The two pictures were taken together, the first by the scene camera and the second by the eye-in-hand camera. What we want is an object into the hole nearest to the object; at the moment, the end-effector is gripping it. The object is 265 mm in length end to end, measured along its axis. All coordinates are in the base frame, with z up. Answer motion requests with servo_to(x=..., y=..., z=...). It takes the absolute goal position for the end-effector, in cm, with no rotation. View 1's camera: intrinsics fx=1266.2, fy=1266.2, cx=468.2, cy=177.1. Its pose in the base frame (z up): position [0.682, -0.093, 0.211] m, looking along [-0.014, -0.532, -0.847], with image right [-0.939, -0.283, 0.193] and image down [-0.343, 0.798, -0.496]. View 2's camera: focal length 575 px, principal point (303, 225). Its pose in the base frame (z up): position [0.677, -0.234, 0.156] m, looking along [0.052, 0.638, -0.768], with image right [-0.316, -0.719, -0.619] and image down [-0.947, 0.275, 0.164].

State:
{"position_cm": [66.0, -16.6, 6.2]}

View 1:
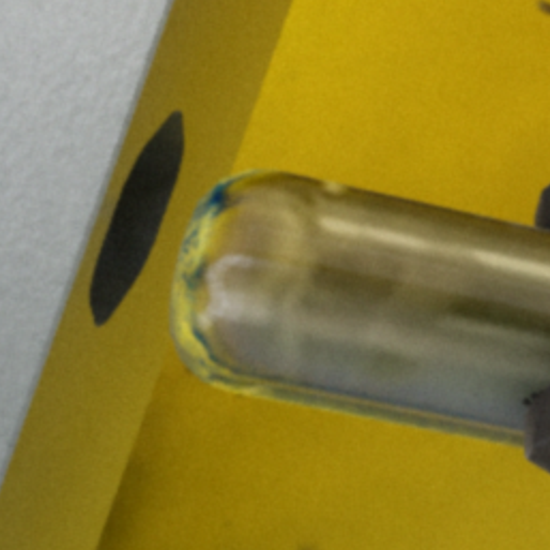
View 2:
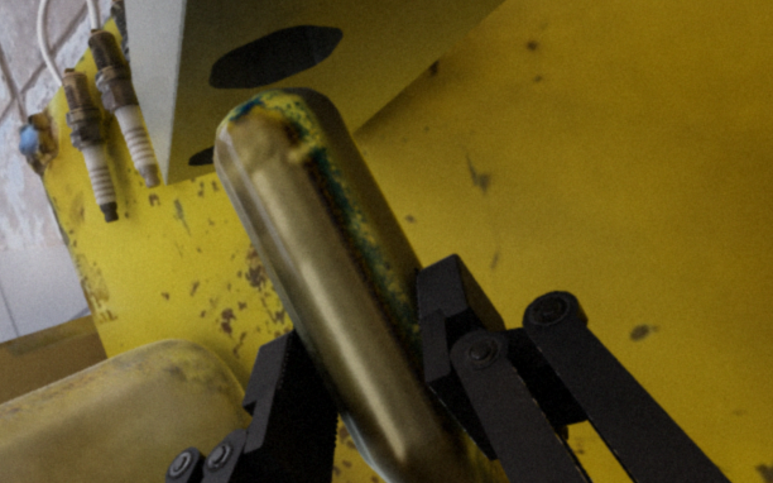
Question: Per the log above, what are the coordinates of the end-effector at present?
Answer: [66.0, -16.6, 6.2]
